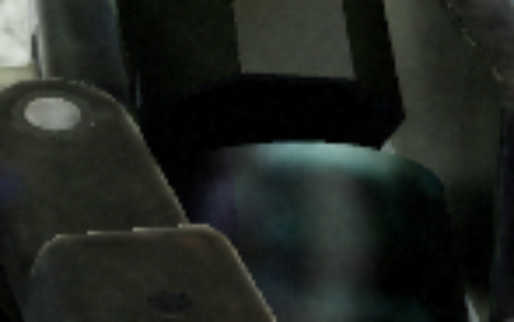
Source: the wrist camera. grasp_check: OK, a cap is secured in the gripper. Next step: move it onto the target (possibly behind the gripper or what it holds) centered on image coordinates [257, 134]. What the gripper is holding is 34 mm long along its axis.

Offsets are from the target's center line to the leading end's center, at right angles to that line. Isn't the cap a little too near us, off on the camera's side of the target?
No

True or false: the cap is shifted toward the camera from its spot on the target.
False

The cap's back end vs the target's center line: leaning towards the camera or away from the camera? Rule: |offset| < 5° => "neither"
neither
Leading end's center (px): [272, 208]
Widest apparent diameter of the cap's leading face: 344 px
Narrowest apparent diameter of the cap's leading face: 121 px
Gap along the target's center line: 4.6 mm
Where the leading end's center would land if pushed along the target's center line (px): [266, 159]
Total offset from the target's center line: 5.6 mm
